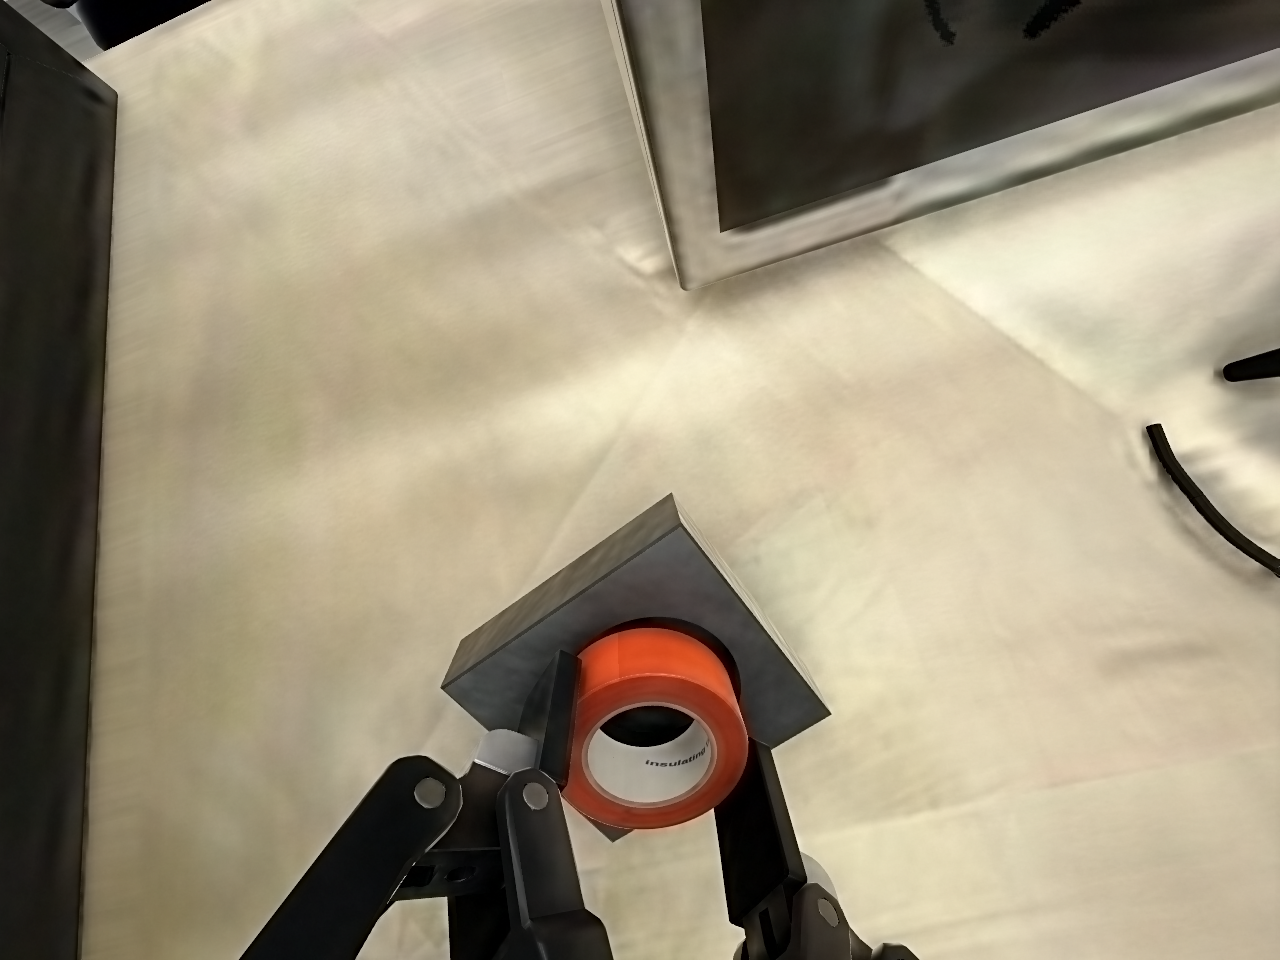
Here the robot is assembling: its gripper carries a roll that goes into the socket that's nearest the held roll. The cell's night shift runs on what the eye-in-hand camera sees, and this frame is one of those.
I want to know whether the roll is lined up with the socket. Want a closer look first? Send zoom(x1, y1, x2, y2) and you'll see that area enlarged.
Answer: zoom(470, 540, 850, 920)
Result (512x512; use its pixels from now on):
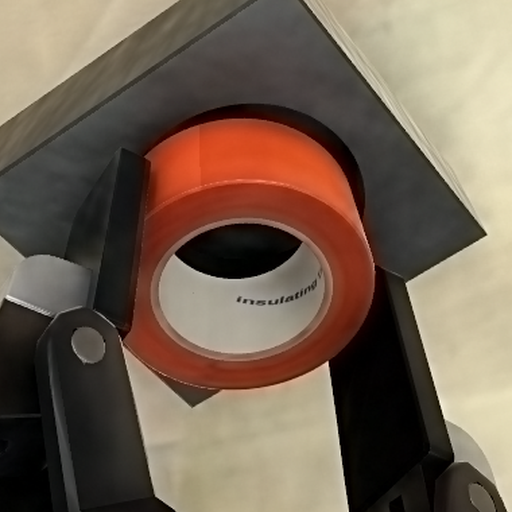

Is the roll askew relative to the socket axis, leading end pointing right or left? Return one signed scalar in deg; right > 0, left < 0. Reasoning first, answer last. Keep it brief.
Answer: Leading end at [235, 219]
10 mm back along its center line: [239, 255]
If it were straight, that would be at [238, 255]
The difference has a component of 0.5 px right
At about 4.86 px/mm, that's 0.5 / 4.86 = 0.1 mm
Its back end leans asin(0.1 / 10) = 1° that way, so its leading end points left
Answer: -1
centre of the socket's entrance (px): [247, 206]
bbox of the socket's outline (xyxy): [127, 104, 365, 297]
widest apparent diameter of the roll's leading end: 238 px
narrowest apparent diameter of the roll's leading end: 192 px
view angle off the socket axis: 42°
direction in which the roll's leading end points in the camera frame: [-0.06, -0.32, 0.94]
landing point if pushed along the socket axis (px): [234, 207]
